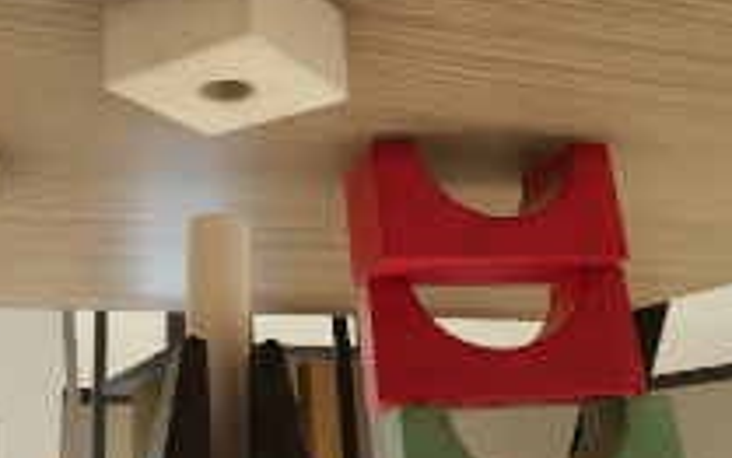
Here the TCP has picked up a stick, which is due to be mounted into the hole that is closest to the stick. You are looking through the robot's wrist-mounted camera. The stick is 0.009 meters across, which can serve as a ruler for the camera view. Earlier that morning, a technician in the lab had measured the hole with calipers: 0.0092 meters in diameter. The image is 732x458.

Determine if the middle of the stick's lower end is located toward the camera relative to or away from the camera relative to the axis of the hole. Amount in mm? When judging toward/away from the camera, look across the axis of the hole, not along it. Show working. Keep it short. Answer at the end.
Leading end at (218, 220), hole at (227, 93)
Gap along the axis ≈ 22.7 mm
Pushed straight in, it lands at (214, 79)
Its miss has a component of 14.6 px toward the camera
Scale that way ≈ 2.49 px/mm
Offset = 14.6 / 2.49 = 5.9 mm
Answer: toward, 5.9 mm

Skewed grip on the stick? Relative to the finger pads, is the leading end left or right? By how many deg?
0°

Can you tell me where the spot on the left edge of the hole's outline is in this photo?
(197, 94)

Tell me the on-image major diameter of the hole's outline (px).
59 px

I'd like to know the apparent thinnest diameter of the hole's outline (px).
23 px

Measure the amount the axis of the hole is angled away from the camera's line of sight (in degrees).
67°

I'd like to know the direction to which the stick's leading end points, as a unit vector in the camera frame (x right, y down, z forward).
[0.00, -0.92, 0.39]

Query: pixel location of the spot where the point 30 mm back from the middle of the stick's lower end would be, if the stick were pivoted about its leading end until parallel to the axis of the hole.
(224, 438)
